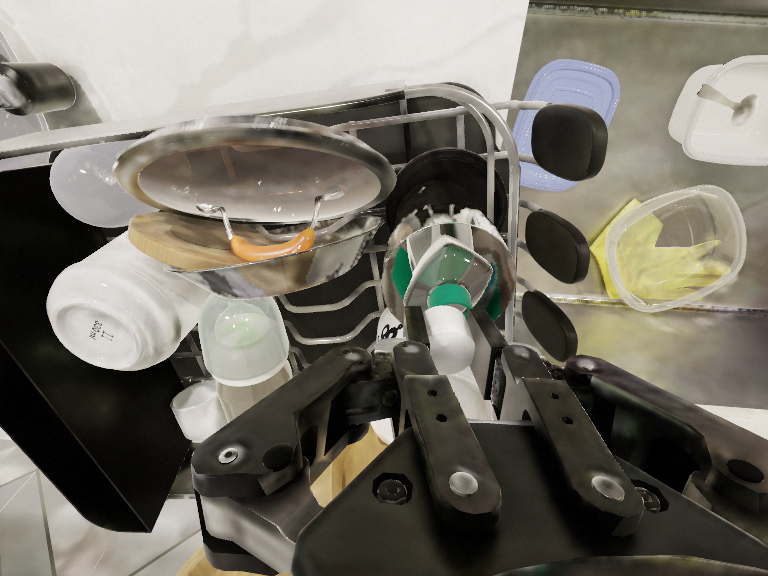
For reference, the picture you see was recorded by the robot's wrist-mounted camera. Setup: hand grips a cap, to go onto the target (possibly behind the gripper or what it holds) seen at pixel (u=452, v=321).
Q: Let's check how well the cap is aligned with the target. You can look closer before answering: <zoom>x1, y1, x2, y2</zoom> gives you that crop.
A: <zoom>390, 250, 510, 370</zoom>
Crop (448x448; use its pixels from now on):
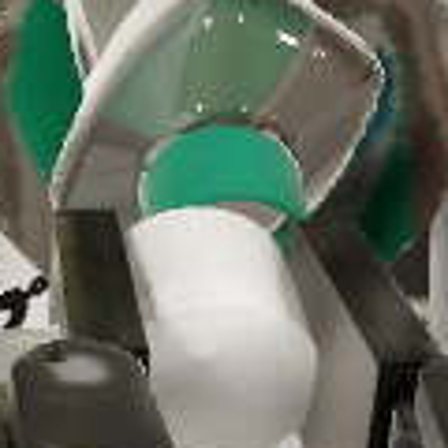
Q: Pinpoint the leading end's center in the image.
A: (189, 290)
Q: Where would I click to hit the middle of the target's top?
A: (233, 265)
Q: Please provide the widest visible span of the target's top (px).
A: 171 px
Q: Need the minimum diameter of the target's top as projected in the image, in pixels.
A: 137 px
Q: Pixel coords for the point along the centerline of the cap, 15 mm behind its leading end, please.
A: (210, 370)
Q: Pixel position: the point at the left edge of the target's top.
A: (147, 275)
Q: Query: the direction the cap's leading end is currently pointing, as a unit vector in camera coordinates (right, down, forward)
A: [-0.02, -0.49, 0.87]
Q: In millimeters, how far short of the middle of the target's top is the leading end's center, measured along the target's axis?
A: 3.4 mm
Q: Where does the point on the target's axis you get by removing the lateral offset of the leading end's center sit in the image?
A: (235, 282)
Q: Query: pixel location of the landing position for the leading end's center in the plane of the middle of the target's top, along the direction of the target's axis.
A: (187, 273)
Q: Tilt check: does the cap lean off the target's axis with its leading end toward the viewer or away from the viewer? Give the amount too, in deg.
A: away, 1°
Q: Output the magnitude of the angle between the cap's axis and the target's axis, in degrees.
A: 5°
